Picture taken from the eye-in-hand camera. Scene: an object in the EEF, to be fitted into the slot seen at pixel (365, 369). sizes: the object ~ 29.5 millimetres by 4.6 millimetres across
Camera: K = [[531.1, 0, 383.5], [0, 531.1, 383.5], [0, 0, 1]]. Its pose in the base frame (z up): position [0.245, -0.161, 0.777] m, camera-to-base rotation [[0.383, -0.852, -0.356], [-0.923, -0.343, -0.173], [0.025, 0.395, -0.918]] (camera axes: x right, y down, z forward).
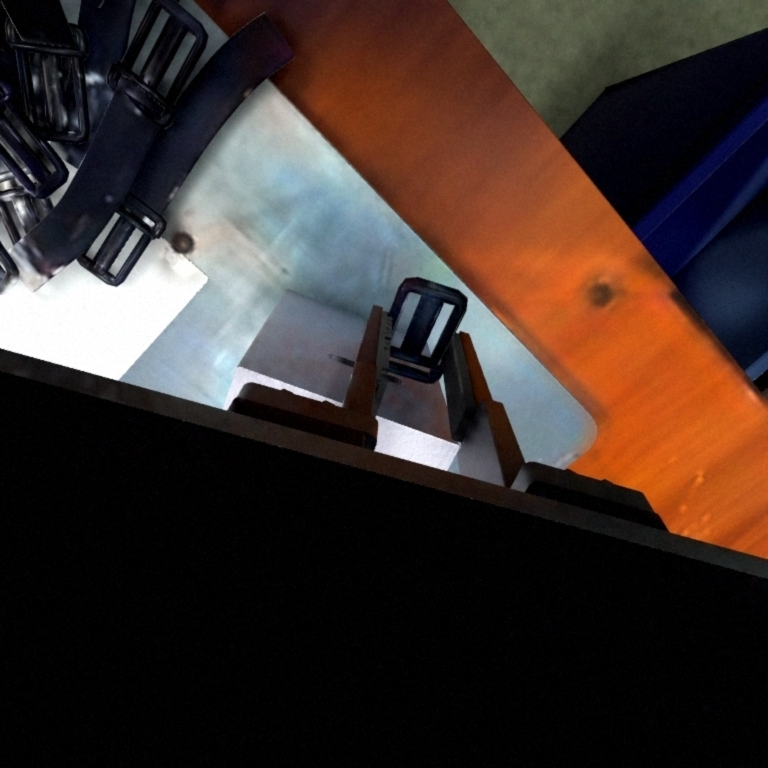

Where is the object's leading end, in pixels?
(400, 374)

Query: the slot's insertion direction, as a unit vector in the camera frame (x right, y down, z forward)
[-0.38, 0.85, 0.36]

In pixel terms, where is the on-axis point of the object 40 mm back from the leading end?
(434, 294)

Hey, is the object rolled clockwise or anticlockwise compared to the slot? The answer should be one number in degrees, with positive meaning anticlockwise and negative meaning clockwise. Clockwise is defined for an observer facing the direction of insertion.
-2

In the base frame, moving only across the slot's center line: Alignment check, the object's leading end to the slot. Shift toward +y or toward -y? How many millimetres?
+y, 12.7 mm

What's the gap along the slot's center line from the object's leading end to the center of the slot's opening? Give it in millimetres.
3.6 mm

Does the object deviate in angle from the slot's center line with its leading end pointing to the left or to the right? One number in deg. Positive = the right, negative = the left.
2

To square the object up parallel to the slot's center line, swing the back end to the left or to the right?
right

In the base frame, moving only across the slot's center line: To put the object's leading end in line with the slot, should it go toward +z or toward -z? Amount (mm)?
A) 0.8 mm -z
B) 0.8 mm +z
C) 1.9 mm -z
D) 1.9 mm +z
C

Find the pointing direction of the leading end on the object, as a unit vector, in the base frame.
[-0.91, -0.10, -0.40]

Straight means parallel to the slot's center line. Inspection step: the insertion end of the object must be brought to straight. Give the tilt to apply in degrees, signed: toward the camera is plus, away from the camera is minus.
25°

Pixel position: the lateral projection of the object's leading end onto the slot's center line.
(369, 361)

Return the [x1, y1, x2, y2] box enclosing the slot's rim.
[327, 353, 403, 384]

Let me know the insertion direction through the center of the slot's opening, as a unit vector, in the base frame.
[-1.00, 0.00, 0.00]

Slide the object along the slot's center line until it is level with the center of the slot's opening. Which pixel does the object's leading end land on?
(396, 382)

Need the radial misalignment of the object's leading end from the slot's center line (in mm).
12.8 mm
